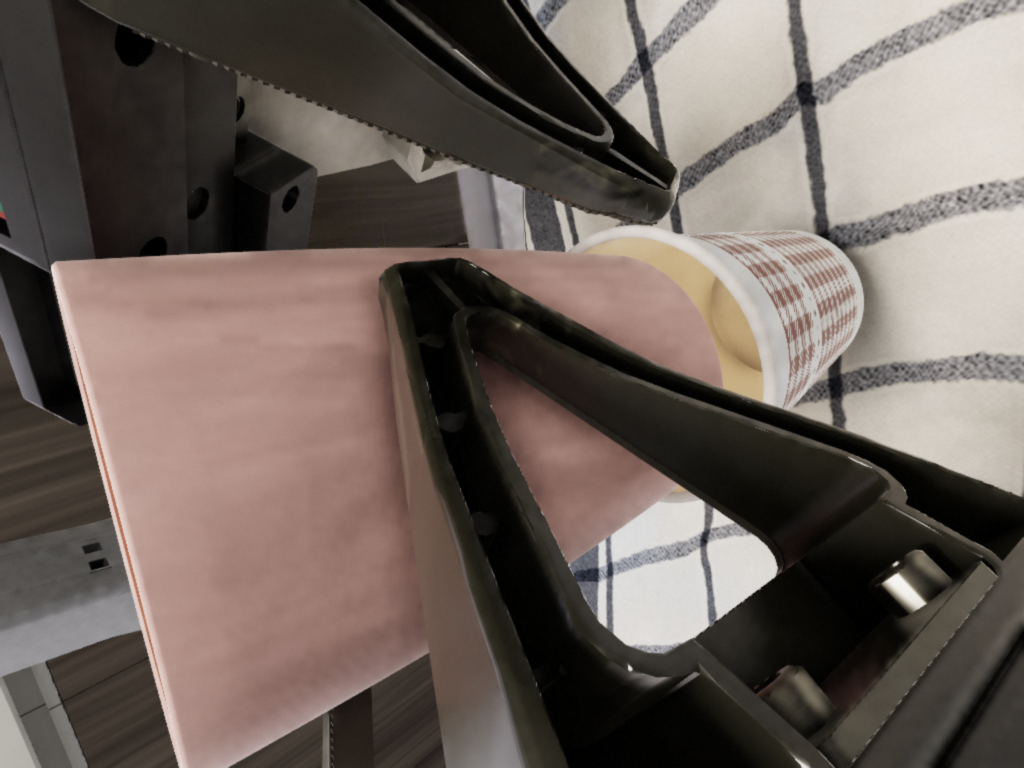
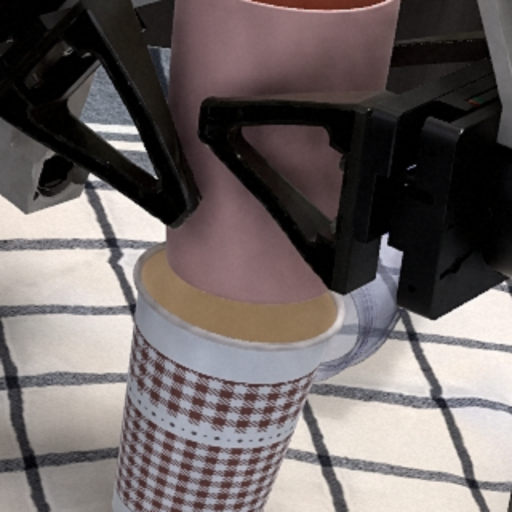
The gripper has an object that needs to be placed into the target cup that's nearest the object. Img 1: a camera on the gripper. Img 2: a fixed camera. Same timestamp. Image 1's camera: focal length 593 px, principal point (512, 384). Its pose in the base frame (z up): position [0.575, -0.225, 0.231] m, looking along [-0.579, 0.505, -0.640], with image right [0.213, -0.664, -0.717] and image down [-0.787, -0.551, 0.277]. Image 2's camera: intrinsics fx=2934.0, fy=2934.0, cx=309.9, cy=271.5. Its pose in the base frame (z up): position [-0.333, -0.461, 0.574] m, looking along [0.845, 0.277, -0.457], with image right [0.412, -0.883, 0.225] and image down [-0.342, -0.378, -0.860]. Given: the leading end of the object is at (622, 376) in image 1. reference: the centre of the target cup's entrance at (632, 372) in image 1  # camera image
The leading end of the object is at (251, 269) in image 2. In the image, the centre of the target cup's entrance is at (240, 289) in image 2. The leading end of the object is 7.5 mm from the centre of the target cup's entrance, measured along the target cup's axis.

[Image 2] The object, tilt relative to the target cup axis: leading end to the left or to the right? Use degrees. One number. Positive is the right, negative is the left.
6
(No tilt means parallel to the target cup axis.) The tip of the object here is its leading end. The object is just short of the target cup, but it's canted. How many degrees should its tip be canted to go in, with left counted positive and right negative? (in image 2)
+6°
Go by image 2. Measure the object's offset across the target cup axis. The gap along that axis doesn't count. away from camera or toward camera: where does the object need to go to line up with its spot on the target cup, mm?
toward camera, 1.7 mm
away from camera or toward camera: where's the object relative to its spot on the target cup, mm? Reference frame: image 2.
away from camera, 1.7 mm
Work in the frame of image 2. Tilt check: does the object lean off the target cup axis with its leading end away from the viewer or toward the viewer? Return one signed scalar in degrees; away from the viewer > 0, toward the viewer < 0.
-3
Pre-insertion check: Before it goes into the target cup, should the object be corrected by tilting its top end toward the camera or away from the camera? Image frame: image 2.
Its top end should be tilted 3° toward the camera.
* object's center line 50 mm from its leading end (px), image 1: (451, 425)
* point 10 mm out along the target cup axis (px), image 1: (608, 382)
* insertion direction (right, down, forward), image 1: [0.72, -0.28, 0.64]
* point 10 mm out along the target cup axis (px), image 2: (246, 263)
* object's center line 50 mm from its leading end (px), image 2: (269, 133)
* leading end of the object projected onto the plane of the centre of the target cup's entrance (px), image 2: (247, 288)
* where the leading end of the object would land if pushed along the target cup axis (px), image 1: (639, 368)
